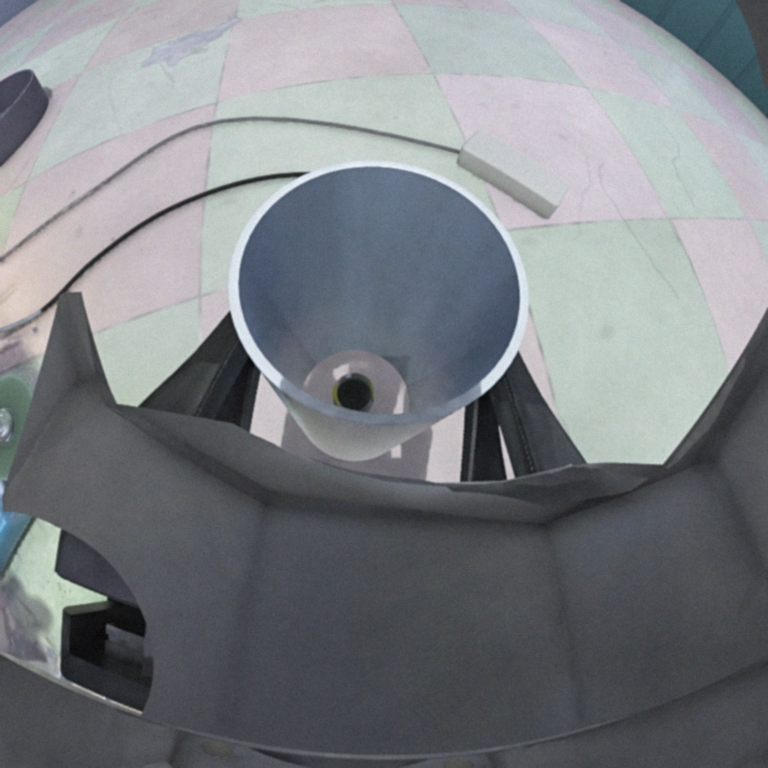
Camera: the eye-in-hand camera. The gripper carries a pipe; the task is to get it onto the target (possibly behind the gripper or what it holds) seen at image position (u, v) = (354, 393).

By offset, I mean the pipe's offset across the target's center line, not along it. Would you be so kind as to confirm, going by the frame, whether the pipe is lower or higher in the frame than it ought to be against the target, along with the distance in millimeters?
Lower, 7 mm

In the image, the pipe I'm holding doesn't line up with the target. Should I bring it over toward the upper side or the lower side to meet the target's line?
upper
